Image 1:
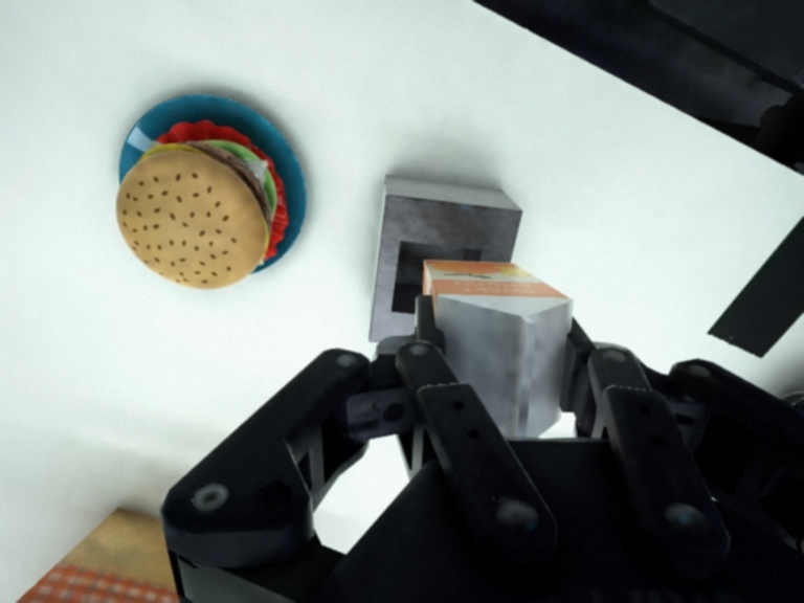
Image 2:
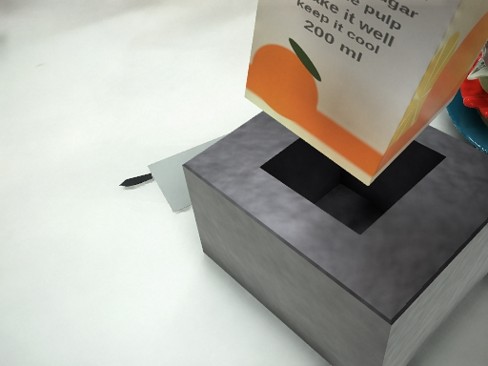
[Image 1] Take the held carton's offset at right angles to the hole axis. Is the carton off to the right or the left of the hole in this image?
The right
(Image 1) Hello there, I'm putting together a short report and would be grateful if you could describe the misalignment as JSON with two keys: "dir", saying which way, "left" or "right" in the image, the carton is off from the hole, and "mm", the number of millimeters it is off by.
{"dir": "right", "mm": 11.3}
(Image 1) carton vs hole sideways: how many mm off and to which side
11.3 mm, right
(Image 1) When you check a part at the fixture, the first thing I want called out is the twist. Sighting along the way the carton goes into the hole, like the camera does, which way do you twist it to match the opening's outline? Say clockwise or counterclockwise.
clockwise
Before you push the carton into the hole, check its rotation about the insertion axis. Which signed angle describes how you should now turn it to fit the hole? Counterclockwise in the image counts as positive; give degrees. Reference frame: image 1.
-5°
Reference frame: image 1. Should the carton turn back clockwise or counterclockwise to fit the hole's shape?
clockwise
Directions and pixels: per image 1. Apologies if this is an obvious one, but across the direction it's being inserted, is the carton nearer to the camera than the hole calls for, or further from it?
nearer
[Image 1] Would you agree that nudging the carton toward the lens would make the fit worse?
Yes
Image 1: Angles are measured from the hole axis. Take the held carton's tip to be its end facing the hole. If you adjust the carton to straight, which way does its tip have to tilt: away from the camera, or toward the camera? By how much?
Toward the camera, 14 degrees
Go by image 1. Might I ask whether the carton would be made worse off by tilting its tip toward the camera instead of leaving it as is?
No
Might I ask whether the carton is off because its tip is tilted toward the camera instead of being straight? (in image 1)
No
